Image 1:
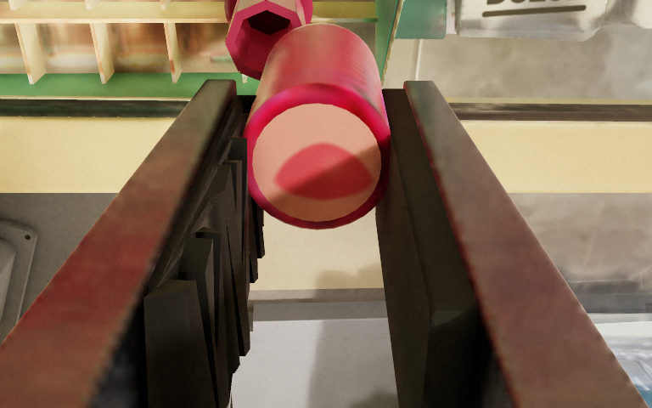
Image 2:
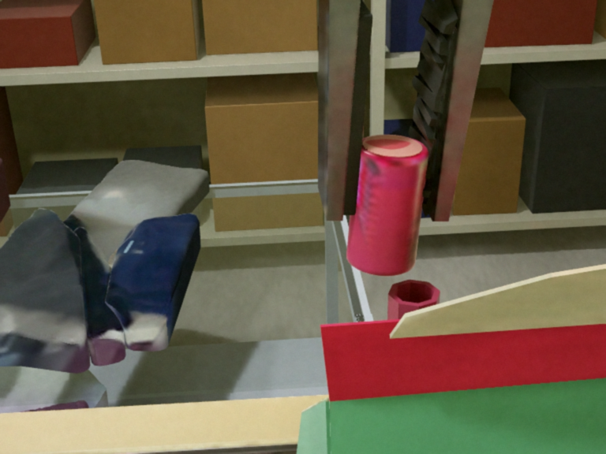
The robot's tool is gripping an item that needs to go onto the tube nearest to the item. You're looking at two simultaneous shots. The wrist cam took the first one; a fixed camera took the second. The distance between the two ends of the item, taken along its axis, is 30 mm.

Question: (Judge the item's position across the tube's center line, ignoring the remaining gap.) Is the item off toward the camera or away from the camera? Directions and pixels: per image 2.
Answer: away from the camera
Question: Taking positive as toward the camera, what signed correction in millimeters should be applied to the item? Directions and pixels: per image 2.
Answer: +2 mm
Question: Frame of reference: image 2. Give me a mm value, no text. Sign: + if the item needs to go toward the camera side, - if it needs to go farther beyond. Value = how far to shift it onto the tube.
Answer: 2
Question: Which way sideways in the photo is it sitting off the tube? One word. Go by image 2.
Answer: left
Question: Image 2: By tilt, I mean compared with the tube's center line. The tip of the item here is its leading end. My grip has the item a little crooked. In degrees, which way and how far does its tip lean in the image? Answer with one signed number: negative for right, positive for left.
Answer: 4.3°
